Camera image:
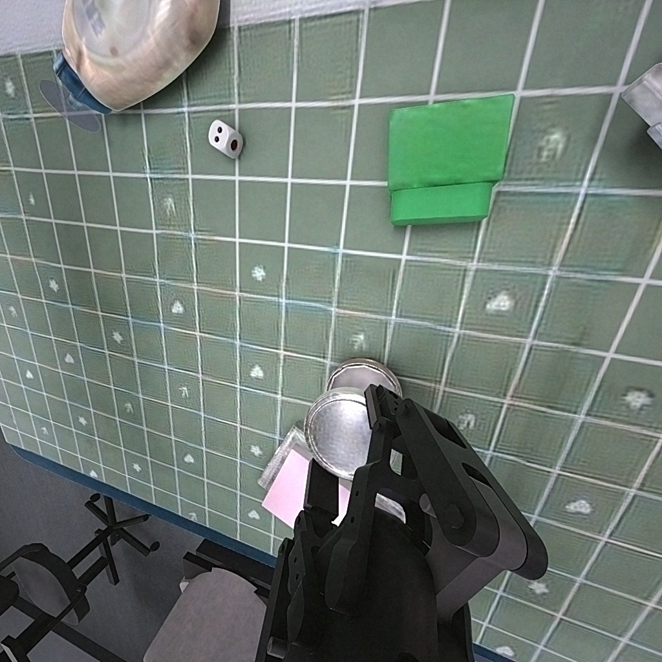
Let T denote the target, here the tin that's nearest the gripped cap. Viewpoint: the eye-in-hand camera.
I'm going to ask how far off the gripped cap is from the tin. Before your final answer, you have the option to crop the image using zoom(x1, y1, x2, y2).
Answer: zoom(270, 310, 470, 510)
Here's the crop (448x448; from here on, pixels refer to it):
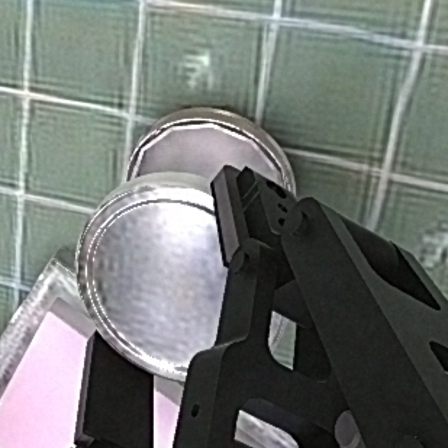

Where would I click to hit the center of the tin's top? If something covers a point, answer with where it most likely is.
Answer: (205, 197)

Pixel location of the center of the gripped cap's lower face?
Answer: (182, 271)

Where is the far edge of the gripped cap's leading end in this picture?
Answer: (154, 354)

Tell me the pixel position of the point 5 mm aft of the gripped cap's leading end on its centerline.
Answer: (178, 280)

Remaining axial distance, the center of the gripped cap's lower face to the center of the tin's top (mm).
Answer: 39 mm

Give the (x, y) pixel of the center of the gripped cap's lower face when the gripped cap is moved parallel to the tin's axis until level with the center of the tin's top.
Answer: (203, 206)

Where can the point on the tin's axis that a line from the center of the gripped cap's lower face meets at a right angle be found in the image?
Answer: (183, 260)

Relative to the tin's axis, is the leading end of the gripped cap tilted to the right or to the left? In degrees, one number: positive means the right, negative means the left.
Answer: 1.4

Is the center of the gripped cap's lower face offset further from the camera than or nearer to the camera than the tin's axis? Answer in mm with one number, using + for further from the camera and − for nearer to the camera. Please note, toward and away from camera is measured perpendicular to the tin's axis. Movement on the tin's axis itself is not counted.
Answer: 4

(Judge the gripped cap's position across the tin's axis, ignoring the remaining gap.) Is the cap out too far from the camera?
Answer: Yes

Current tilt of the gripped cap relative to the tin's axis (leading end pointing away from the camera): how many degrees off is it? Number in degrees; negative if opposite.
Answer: 4.3
